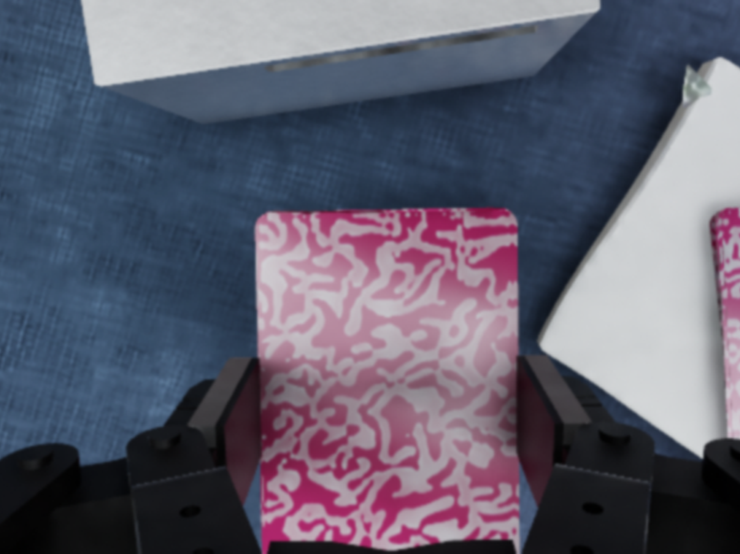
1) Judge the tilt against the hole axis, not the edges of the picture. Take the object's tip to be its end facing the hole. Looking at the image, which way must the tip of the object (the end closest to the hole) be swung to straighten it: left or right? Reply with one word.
left
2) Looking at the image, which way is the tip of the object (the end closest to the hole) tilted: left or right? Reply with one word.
right
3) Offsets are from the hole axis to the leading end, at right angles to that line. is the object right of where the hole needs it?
no
